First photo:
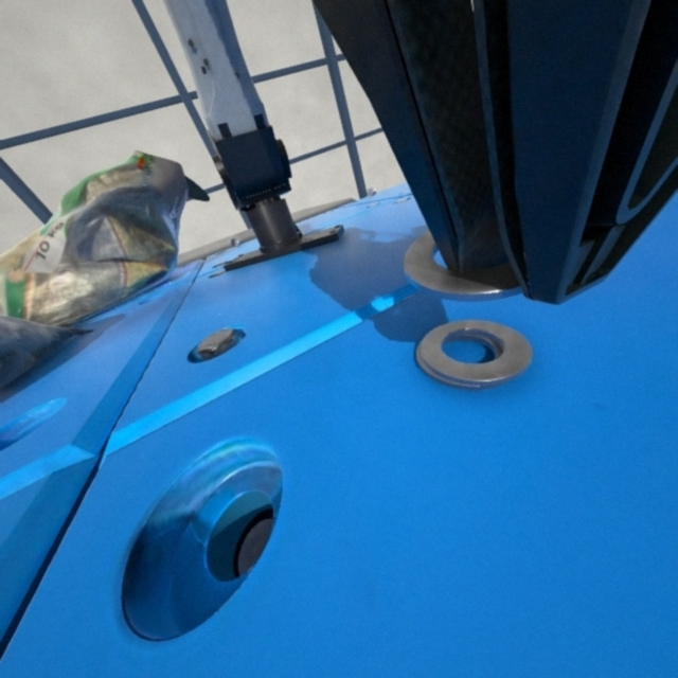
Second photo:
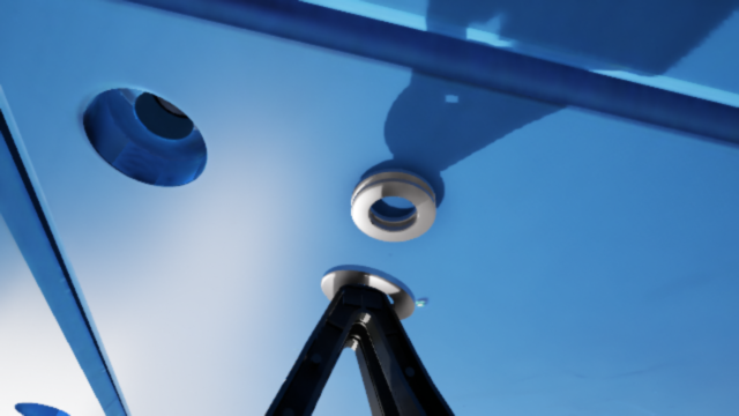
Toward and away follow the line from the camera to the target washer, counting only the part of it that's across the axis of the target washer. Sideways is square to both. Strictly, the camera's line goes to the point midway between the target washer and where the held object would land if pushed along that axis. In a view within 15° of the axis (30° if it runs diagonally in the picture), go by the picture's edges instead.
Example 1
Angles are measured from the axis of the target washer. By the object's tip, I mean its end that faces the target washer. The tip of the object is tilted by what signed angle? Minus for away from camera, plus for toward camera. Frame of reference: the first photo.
-13°

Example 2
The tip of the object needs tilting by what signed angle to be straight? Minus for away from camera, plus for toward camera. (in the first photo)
+13°

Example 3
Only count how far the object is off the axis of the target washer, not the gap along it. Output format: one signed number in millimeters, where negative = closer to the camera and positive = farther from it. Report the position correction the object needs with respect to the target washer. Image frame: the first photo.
7.5

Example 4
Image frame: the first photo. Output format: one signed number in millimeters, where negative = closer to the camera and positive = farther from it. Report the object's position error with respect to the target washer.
-7.5
